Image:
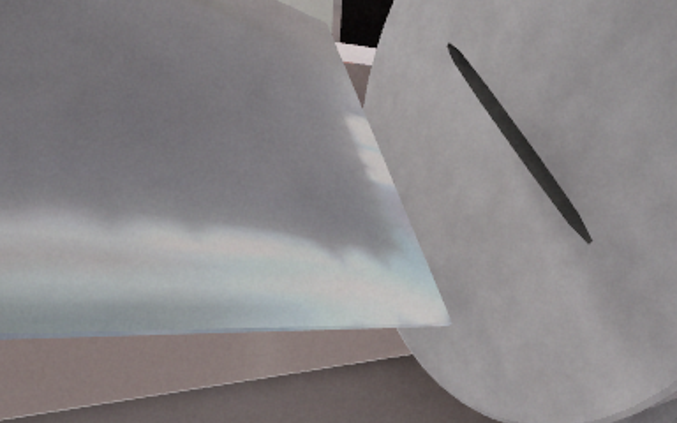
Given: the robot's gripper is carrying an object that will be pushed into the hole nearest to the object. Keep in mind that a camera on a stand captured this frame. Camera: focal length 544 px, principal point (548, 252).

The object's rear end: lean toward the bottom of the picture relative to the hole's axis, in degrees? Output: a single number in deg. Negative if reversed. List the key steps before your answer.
Leading end at (379, 152)
30 mm back along its center line: (47, 59)
If it were straight, that would be at (39, 92)
The difference has a component of 34.4 px toward the top of the picture
At about 13.18 px/mm, that's 34.4 / 13.18 = 2.6 mm
Its rear end leans asin(2.6 / 30) = 5° that way, so its leading end points toward the bottom of the picture
=> -5

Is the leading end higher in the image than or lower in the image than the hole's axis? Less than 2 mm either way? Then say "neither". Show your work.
Leading end at (379, 152), hole at (510, 131)
Gap along the axis ≈ 26.1 mm
Pushed straight in, it lands at (527, 178)
Its miss has a component of 43.0 px toward the bottom of the picture
Scale that way ≈ 6.37 px/mm
Offset = 43.0 / 6.37 = 6.8 mm
=> Lower

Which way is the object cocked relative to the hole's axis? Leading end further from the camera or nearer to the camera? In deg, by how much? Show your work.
If it were straight, the object would be seen about 59° from end-on
It's seen about 55° from end-on
Its rear end leans 59 - 55 = 4° nearer to the camera, so its leading end points further from the camera
=> 4 degrees further

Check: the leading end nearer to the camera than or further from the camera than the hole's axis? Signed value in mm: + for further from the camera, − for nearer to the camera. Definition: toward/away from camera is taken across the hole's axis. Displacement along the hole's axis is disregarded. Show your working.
Leading end at (379, 152), hole at (510, 131)
Gap along the axis ≈ 26.1 mm
Pushed straight in, it lands at (527, 178)
Its miss has a component of 26.3 px nearer to the camera
Scale that way ≈ 4.45 px/mm
Offset = 26.3 / 4.45 = 5.9 mm
=> -5.9
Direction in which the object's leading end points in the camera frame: [0.59, 0.09, 0.81]
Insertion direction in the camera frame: [0.65, 0.02, 0.76]
